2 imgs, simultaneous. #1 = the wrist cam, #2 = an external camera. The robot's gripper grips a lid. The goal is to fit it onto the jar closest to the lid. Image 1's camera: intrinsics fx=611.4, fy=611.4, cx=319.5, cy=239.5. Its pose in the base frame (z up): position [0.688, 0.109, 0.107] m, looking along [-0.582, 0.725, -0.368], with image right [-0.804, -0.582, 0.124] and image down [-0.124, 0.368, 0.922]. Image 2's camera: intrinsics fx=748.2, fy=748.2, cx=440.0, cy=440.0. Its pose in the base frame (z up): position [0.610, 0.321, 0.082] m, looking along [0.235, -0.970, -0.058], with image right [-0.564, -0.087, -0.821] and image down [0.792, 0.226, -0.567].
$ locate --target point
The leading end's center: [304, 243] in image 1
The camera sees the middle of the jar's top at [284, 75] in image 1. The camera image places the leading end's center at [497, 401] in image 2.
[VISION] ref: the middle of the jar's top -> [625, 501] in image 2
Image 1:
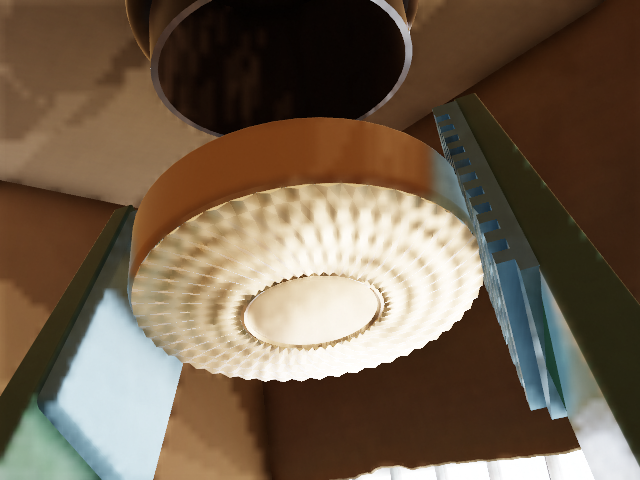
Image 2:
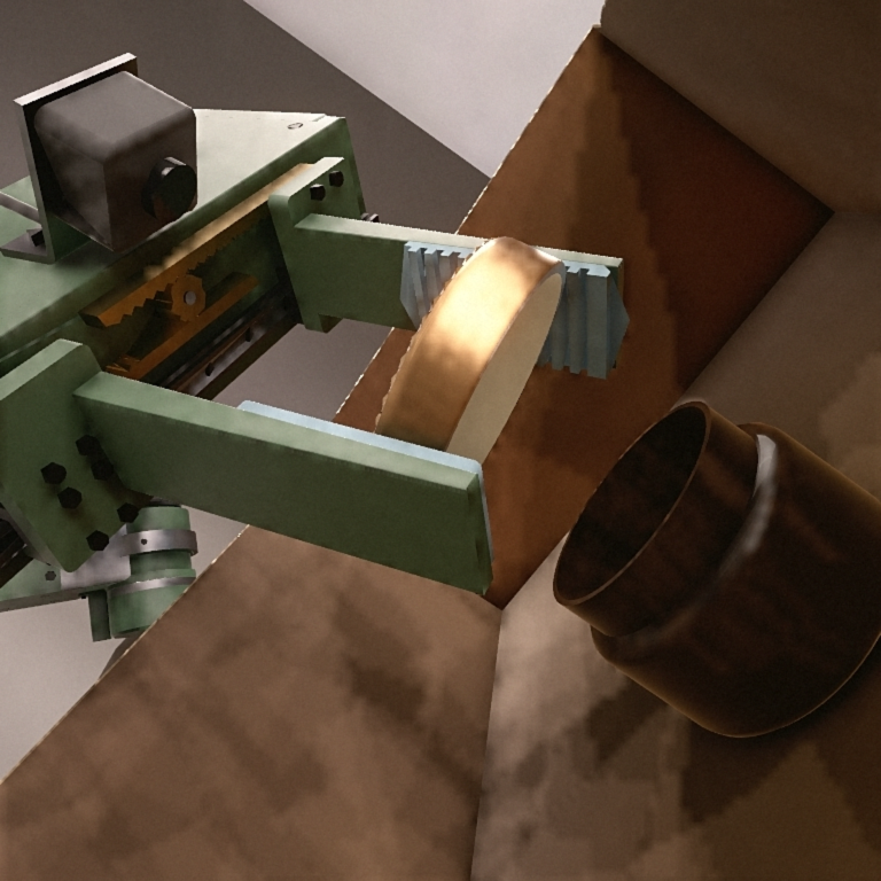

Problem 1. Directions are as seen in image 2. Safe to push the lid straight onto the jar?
No. Tilt the lid's back end 8 deg toward the top of the picture and 14 deg nearer to the camera, pivoting on its leading end. Shift the lid 0.15 cm toward the bottom of the picture and 0.30 cm further from the camera. Then push it straight on.
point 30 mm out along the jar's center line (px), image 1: [303, 227]
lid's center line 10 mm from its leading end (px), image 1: [310, 293]
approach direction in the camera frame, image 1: [-0.12, -0.92, 0.37]
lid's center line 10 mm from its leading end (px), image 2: [450, 377]
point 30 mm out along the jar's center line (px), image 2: [497, 411]
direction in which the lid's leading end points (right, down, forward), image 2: [0.87, 0.46, -0.19]
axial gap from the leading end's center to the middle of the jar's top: 3.14 cm
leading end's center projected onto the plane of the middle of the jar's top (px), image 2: [634, 497]
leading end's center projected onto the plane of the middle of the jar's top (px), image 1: [285, 86]
